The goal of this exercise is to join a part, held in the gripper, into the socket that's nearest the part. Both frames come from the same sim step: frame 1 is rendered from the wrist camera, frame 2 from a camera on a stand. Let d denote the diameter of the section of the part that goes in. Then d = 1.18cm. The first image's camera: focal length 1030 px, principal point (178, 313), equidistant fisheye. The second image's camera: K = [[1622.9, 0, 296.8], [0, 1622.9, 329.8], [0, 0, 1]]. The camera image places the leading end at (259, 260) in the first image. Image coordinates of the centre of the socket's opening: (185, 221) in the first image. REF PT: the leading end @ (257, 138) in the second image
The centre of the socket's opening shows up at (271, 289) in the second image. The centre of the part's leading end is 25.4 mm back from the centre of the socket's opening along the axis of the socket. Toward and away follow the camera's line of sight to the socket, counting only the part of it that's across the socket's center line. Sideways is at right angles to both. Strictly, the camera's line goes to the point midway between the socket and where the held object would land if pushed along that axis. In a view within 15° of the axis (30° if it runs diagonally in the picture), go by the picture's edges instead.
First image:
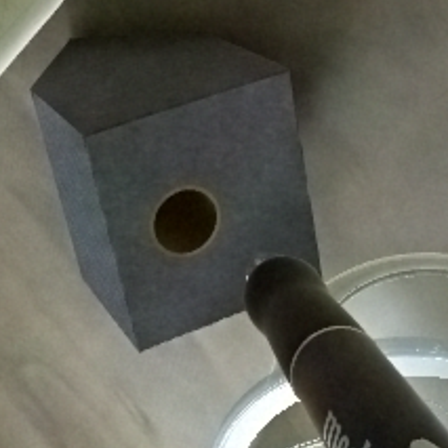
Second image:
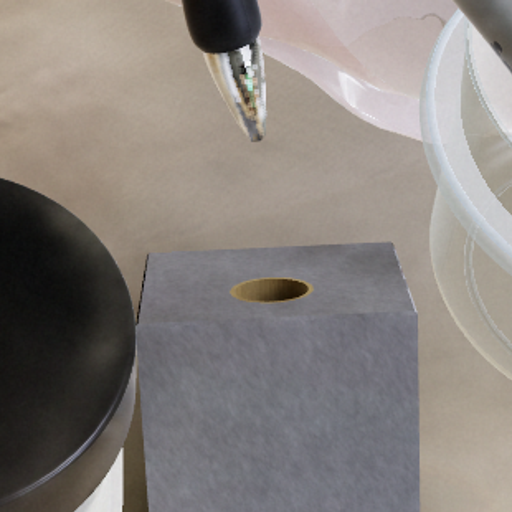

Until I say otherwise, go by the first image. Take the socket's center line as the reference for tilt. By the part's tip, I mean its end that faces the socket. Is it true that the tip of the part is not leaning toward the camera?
Yes
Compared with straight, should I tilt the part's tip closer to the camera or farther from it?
Closer to the camera.
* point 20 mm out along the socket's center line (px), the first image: (230, 261)
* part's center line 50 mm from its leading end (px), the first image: (332, 365)
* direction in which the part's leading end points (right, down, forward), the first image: [-0.10, -0.29, 0.95]
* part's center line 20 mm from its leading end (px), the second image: (226, 28)
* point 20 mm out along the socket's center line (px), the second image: (266, 174)
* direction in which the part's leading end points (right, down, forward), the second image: [0.23, 0.81, 0.54]
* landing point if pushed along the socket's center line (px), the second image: (263, 284)
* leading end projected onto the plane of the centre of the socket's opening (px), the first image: (199, 210)
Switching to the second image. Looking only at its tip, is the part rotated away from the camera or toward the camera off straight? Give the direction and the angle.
Away from the camera, 14.0°
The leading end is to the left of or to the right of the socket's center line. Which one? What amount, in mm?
left, 1.3 mm
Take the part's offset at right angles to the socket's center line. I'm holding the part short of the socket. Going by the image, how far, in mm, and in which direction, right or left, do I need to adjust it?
1.3 mm, right
